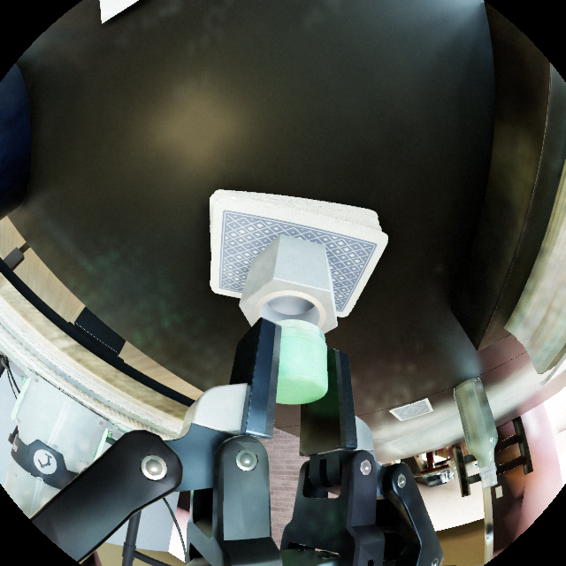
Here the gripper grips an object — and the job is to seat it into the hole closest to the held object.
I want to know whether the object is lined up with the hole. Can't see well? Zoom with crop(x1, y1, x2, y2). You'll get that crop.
crop(200, 270, 360, 430)
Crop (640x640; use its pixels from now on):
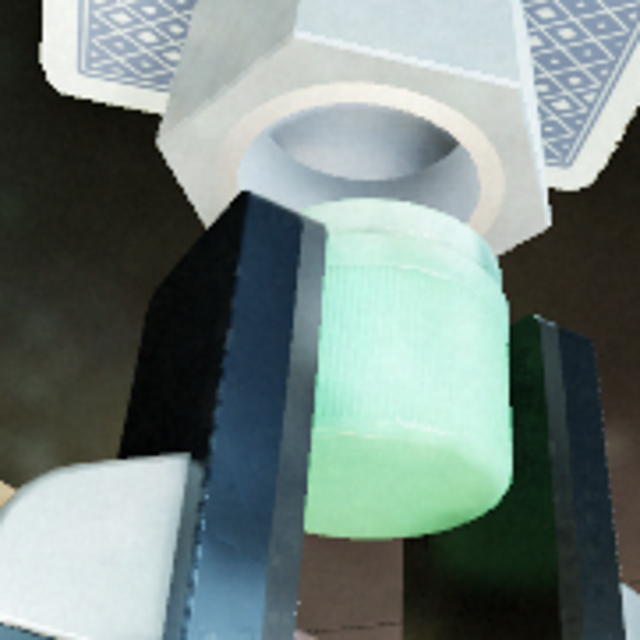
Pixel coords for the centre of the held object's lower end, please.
(371, 280)
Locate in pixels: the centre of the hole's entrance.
(358, 190)
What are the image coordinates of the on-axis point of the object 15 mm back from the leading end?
(365, 416)
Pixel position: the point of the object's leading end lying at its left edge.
(242, 272)
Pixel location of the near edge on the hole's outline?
(363, 102)
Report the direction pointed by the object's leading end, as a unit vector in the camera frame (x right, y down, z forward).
[0.06, -0.65, 0.76]
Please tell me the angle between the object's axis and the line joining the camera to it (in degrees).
54
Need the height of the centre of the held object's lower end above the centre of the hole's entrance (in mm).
14.3
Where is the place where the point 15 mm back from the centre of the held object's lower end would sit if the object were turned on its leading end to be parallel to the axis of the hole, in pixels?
(363, 416)
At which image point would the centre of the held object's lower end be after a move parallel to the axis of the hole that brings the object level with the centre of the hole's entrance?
(377, 172)
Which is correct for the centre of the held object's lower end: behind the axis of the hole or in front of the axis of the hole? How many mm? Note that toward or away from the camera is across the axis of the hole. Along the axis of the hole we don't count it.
3.2 mm in front
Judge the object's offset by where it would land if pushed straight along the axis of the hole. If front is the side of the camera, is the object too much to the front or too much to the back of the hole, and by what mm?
Too much to the front, 3.2 mm.
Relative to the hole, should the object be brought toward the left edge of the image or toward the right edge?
It should be brought toward the left edge.
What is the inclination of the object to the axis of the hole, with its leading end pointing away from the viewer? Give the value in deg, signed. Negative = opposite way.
0
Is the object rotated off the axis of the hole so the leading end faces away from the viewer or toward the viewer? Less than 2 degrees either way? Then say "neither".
neither
